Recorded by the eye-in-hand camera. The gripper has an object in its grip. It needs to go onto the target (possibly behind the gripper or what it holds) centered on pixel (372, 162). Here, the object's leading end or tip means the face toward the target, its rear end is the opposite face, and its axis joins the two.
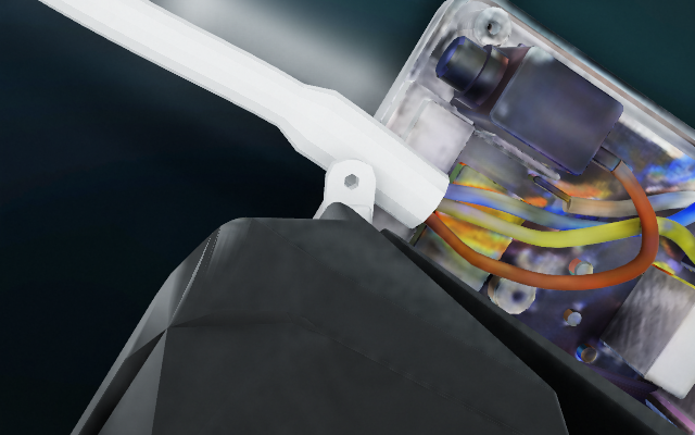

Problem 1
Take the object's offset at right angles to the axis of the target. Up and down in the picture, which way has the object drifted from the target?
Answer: Down
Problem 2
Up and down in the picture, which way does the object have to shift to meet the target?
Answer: Up
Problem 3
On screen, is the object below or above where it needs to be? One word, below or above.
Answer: below
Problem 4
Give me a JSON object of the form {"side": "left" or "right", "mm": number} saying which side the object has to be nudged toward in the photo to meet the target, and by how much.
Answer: {"side": "right", "mm": 4.8}
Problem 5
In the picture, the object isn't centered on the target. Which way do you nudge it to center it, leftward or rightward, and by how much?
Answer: Rightward, 4.8 mm
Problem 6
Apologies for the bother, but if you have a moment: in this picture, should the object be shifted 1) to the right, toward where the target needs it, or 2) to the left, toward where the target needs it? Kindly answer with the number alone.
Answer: 1
